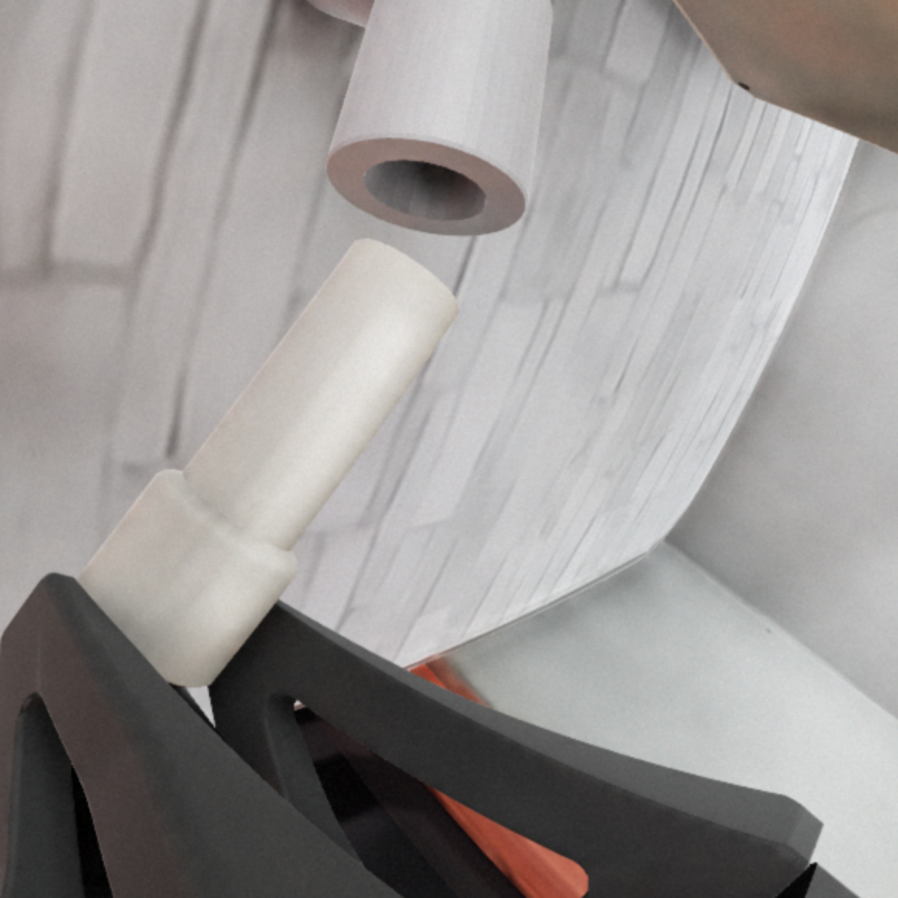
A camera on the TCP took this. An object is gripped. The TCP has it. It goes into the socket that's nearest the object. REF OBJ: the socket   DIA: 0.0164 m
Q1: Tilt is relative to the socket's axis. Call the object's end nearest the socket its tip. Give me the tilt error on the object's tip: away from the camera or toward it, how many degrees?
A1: Toward the camera, 4°
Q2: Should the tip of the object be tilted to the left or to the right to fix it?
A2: The tip should be tilted to the left.
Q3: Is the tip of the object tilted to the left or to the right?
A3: The tip is tilted to the right.
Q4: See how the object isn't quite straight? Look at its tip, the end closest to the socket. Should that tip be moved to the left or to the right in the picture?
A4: Left
